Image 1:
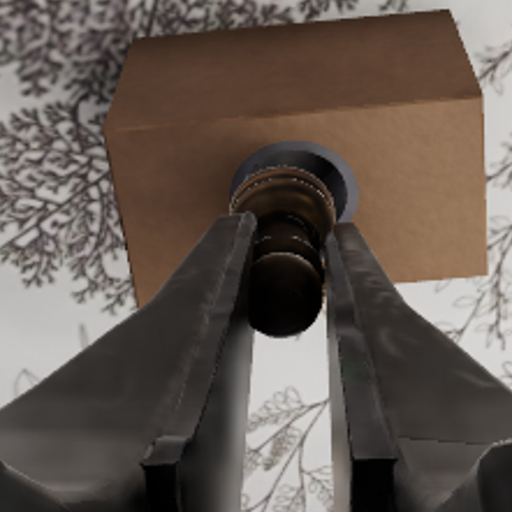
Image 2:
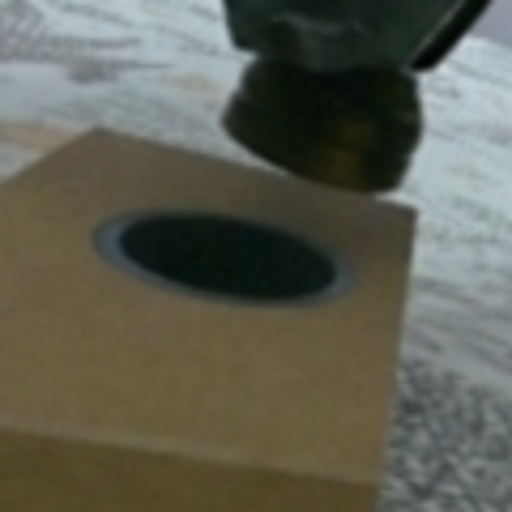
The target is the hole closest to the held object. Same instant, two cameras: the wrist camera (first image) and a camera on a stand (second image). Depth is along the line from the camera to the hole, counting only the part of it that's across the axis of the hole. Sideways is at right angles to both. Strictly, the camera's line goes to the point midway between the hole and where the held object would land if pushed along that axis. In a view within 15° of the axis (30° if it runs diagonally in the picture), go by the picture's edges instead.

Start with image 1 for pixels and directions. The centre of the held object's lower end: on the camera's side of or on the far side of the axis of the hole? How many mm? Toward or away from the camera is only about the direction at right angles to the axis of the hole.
camera's side, 4 mm
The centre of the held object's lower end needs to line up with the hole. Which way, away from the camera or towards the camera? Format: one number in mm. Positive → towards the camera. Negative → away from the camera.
-4
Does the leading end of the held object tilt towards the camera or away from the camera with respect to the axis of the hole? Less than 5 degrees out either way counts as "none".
away
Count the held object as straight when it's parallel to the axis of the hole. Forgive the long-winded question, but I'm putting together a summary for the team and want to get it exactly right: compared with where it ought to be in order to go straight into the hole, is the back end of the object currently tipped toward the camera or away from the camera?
Toward
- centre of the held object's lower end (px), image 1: (282, 213)
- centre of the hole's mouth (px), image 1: (294, 196)
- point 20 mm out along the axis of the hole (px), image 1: (295, 270)
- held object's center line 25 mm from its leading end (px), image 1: (281, 300)
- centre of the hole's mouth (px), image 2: (233, 255)
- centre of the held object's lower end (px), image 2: (313, 155)
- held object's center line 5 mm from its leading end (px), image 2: (335, 106)
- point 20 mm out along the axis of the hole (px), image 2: (294, 46)
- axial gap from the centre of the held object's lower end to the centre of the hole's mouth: 11 mm
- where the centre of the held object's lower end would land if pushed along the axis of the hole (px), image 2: (281, 260)
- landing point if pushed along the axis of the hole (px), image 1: (282, 177)
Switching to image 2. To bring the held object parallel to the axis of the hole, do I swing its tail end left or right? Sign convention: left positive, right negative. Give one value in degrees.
7
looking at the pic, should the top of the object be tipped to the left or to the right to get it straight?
left
